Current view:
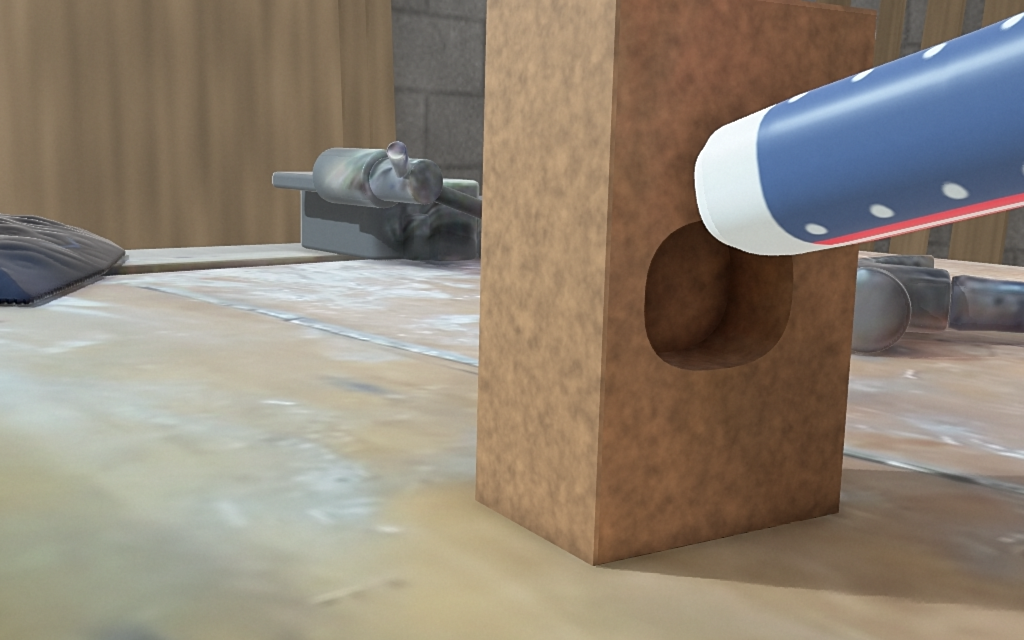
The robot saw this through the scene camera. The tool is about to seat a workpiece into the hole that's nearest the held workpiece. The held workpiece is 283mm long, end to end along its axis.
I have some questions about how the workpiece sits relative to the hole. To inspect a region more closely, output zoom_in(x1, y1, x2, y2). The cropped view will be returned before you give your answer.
zoom_in(434, 0, 1024, 590)
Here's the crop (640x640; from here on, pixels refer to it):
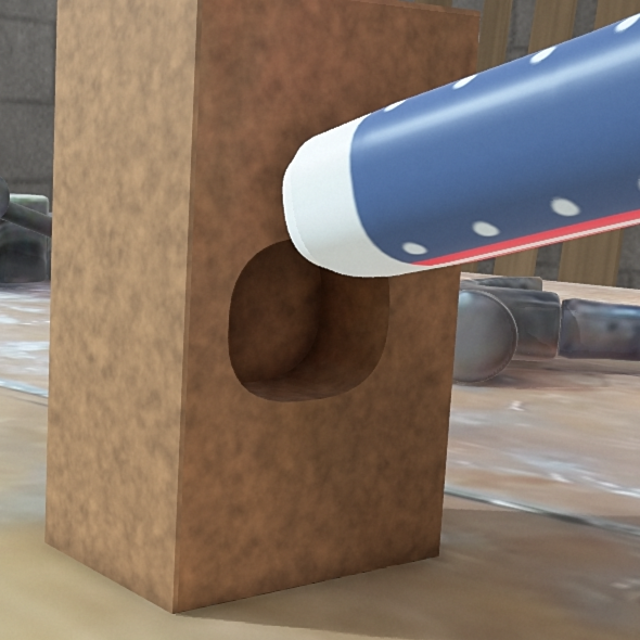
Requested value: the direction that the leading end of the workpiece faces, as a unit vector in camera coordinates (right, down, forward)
[-0.54, 0.12, 0.83]
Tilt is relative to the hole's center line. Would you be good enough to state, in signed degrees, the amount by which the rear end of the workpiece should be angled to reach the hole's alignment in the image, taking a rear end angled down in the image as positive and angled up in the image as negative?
+15°
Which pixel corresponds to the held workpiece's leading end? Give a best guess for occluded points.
(342, 211)
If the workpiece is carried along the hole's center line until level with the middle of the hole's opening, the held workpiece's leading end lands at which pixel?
(298, 208)
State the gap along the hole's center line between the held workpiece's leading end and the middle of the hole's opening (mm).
9.8 mm
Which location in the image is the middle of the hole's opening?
(312, 319)
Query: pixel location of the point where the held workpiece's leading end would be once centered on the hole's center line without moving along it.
(355, 327)
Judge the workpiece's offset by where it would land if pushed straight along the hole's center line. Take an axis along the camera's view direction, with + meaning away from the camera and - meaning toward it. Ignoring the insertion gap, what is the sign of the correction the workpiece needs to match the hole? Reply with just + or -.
+
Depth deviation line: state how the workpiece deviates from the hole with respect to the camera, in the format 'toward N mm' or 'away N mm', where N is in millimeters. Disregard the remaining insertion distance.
toward 6.5 mm
